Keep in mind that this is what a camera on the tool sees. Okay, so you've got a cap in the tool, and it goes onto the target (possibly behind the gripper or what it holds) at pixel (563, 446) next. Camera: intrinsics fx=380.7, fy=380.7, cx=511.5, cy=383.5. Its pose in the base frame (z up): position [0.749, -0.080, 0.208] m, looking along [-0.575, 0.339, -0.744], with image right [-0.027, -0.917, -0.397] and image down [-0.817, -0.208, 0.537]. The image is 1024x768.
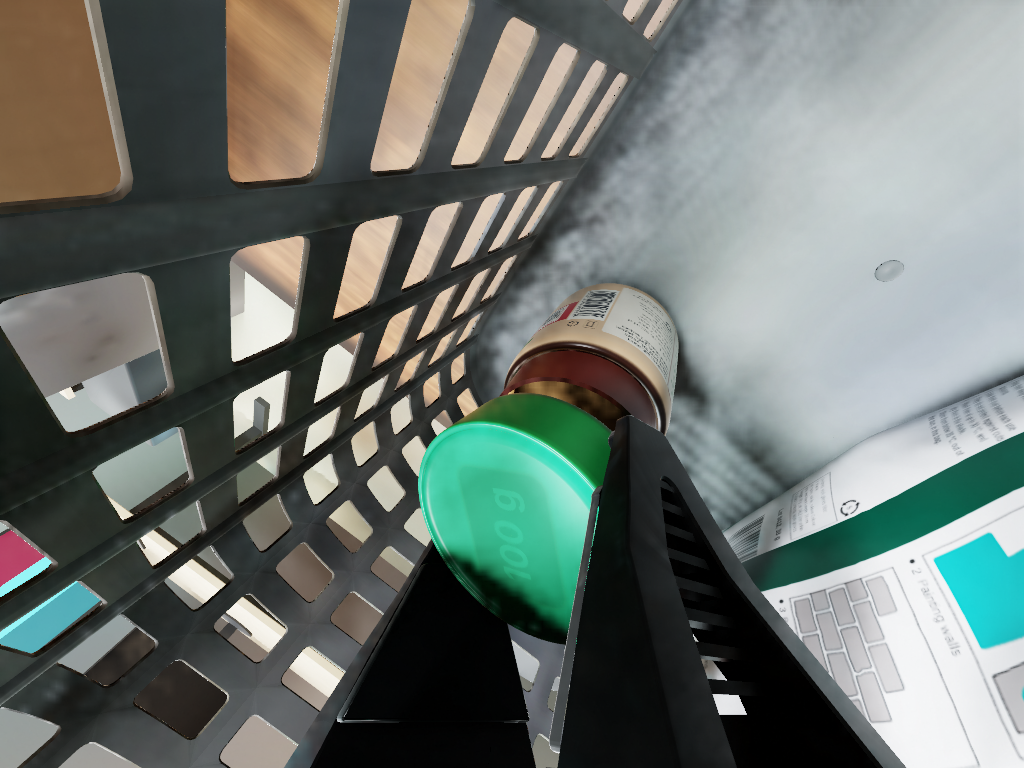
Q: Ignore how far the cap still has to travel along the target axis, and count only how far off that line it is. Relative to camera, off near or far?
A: Near
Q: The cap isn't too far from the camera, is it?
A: No, it isn't.
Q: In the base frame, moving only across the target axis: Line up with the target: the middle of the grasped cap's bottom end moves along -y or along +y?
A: +y
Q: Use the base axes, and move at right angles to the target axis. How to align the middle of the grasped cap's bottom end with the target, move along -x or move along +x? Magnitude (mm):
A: -x, 3 mm
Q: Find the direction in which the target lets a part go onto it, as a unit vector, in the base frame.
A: [0.00, 0.00, -1.00]
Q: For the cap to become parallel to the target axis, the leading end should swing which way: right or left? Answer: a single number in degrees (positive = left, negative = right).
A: 11.9
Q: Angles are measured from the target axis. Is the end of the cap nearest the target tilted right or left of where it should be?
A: right
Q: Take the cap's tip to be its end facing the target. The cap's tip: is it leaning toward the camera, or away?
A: away
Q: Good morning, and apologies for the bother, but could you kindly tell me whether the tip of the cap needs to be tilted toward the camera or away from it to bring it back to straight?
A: Toward
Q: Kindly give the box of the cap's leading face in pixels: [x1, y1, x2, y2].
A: [458, 392, 658, 593]
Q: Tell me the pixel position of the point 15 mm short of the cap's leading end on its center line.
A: [518, 526]
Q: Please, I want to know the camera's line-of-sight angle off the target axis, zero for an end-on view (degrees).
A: 46.0°
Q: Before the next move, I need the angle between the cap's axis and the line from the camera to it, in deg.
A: 45.0°
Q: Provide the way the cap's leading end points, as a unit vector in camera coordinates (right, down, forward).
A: [0.53, -0.31, 0.79]
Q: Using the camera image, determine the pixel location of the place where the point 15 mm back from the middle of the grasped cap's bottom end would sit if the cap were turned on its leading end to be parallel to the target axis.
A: [525, 538]
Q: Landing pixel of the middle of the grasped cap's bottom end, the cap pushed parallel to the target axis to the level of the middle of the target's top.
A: [568, 442]
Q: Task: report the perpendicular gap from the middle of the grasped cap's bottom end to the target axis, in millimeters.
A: 3 mm
